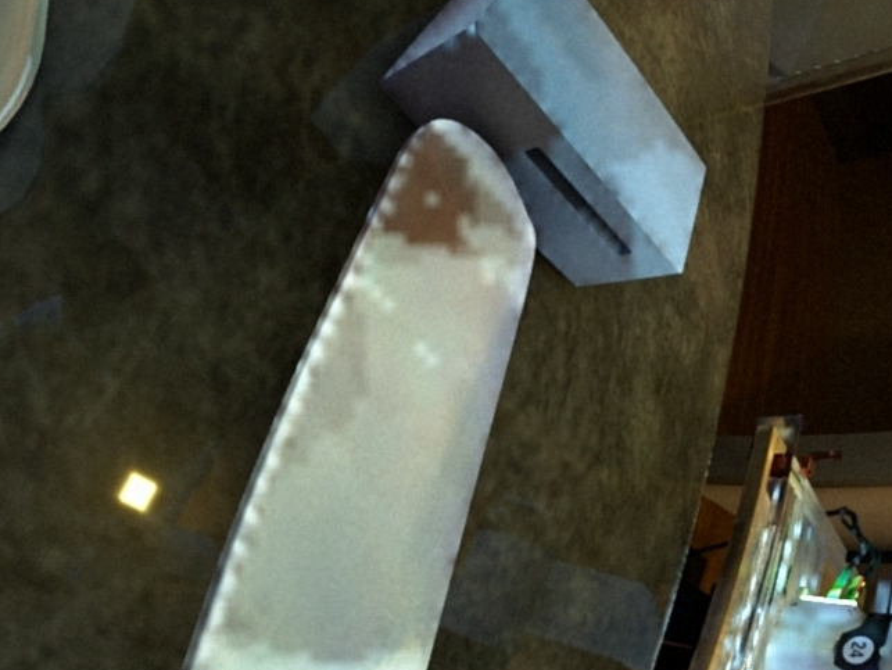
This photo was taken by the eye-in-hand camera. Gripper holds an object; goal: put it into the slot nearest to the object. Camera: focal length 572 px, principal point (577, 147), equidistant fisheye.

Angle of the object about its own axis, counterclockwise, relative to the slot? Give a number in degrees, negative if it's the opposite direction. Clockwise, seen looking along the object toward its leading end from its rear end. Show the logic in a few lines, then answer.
Across its leading end, its midline runs from (477, 137) to (509, 181)
Matched to the slot, that would run from (476, 138) to (509, 180)
So it's rolled about 2° clockwise
Final answer: -2
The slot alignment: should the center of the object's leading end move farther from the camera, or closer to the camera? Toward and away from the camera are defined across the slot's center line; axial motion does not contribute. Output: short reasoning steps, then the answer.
Leading end at (493, 160), slot at (581, 205)
Gap along the axis ≈ 2.2 mm
Pushed straight in, it lands at (497, 153)
Its miss has a component of 10.9 px closer to the camera
Scale that way ≈ 2.55 px/mm
Offset = 10.9 / 2.55 = 4.3 mm
Final answer: Farther
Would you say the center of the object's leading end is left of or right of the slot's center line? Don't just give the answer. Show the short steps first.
Leading end at (493, 160), slot at (581, 205)
Gap along the axis ≈ 2.2 mm
Pushed straight in, it lands at (497, 153)
Its miss has a component of 99.1 px left
Scale that way ≈ 4.26 px/mm
Offset = 99.1 / 4.26 = 23.3 mm
Final answer: Left
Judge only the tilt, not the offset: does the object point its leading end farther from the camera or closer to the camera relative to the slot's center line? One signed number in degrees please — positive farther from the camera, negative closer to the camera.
22
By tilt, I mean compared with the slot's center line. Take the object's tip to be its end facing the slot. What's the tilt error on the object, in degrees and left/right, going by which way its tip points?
6° left
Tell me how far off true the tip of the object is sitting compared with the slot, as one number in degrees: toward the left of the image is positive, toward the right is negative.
6°
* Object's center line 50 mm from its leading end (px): (433, 309)
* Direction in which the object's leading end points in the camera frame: [0.07, -0.46, 0.89]
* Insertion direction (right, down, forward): [0.30, -0.69, 0.66]
